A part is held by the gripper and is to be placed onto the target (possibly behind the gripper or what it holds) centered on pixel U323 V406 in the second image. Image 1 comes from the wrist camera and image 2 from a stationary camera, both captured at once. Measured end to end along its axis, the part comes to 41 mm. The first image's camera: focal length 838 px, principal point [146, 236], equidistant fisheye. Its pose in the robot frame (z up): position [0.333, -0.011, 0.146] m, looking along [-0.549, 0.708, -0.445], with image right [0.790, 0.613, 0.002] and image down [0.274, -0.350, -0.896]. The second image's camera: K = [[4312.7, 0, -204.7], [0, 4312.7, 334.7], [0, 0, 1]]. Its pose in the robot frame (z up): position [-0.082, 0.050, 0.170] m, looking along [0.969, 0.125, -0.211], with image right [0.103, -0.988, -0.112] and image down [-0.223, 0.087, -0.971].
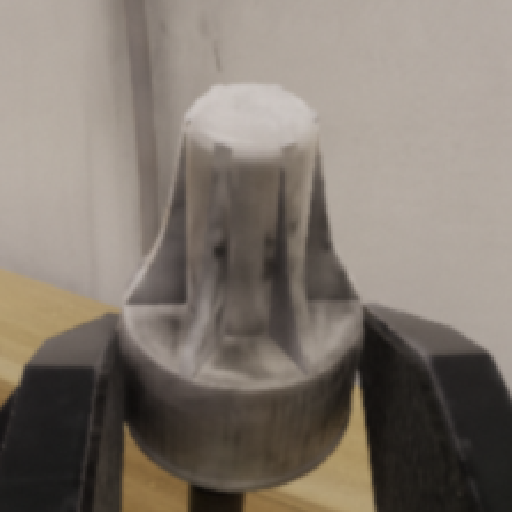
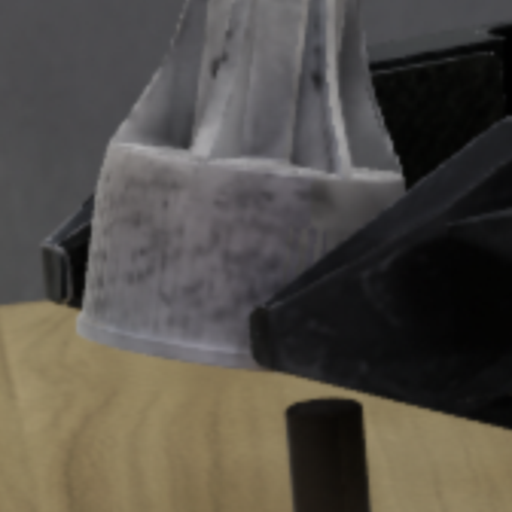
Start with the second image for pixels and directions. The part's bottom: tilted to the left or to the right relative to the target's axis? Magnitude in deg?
Left, 12 deg
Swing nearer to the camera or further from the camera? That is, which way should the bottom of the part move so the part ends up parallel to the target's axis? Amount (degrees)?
Further, 6 deg
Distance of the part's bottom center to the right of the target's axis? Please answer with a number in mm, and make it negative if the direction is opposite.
-7.5
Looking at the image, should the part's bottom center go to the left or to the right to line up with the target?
Right
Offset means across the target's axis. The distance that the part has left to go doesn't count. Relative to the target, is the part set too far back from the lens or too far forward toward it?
Too far forward toward the lens, 2.5 mm.
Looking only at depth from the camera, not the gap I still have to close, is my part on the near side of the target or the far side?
It's on the near side.
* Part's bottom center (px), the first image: [236, 397]
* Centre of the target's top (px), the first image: [217, 476]
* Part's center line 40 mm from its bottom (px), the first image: [251, 117]
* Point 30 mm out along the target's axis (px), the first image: [231, 256]
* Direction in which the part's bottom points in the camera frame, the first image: [0.04, 0.77, 0.64]
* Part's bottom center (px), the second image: [233, 350]
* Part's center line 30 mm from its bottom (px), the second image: [274, 12]
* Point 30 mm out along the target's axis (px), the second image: [293, 75]
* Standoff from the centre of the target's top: 6.4 mm
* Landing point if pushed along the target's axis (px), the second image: [239, 420]
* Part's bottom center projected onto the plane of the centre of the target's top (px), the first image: [233, 436]
